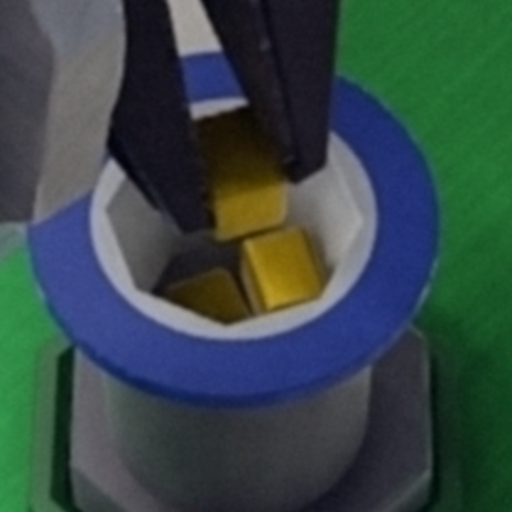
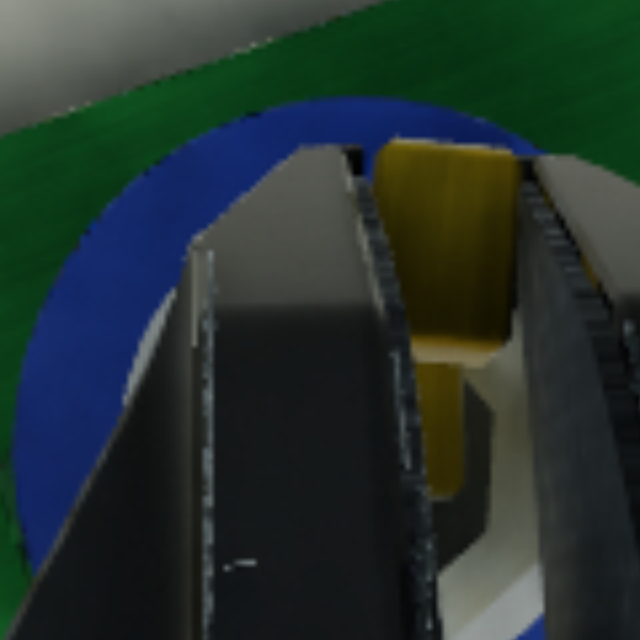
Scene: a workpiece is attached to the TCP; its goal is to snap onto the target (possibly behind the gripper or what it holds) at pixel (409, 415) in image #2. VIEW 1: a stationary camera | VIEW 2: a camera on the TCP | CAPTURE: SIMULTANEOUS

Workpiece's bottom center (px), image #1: (234, 193)
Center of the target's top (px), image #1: (212, 311)
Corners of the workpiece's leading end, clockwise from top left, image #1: (179, 160), (254, 140), (288, 226), (213, 248)
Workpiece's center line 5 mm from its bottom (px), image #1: (233, 166)
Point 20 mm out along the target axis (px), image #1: (208, 215)
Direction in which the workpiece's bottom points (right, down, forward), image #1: [-0.05, 0.50, 0.86]
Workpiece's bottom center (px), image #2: (433, 265)
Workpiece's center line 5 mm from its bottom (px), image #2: (440, 250)
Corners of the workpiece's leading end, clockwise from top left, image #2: (371, 164), (511, 177), (497, 370), (354, 356)
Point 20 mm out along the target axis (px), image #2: (430, 387)
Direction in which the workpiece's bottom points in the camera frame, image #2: [0.01, 0.30, 0.95]
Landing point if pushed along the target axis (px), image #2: (400, 336)
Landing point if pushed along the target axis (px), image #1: (237, 349)
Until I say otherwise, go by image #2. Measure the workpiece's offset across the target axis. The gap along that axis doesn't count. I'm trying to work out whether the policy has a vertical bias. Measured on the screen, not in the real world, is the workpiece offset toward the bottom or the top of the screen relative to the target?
Top
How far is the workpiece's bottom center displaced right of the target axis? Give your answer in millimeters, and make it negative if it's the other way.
-1
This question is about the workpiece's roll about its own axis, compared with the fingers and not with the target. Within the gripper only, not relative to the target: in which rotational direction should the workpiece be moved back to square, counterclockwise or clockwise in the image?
Counterclockwise
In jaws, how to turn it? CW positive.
-6.9°
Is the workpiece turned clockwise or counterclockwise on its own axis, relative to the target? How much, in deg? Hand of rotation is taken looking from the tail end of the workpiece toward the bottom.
Clockwise, 5.7°
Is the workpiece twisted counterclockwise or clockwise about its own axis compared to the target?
Clockwise
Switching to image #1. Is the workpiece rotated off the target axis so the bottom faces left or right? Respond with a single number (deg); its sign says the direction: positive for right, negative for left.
-0.3
